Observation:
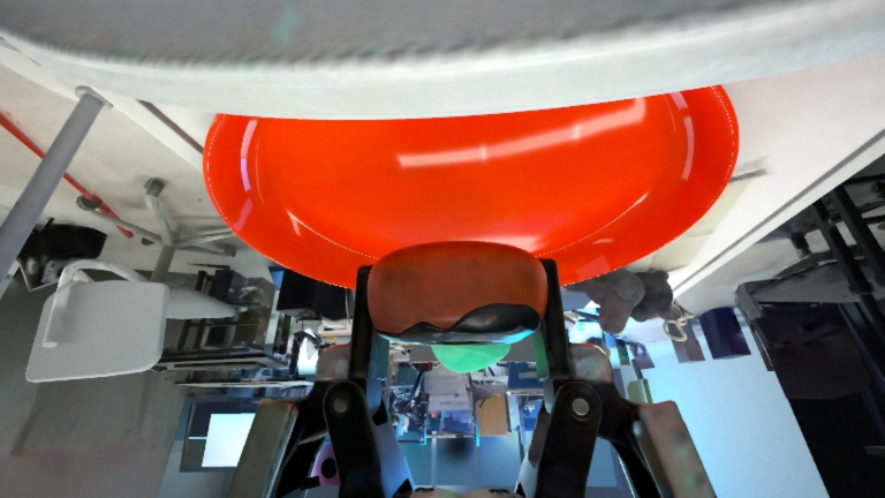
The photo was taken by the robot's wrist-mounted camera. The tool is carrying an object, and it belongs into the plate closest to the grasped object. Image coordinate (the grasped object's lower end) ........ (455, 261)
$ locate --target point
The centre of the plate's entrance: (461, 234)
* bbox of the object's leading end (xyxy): [377, 237, 535, 277]
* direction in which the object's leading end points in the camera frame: [-0.01, -0.96, 0.28]
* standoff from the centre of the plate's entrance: 19 mm
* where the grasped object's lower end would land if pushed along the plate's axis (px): (454, 216)
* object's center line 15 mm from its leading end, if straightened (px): (456, 302)
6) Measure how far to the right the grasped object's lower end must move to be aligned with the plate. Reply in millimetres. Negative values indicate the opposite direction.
2
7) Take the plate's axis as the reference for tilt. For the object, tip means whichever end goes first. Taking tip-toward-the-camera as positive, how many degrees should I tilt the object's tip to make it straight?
-9 degrees
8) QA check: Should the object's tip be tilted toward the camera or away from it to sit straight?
The tip should be tilted 9° away from the camera.
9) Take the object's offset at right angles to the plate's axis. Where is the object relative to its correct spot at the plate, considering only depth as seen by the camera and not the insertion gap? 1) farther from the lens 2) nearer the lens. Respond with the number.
2
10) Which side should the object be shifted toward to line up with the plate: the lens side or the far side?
the far side
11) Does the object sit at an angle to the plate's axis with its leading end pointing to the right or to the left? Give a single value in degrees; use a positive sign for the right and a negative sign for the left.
0
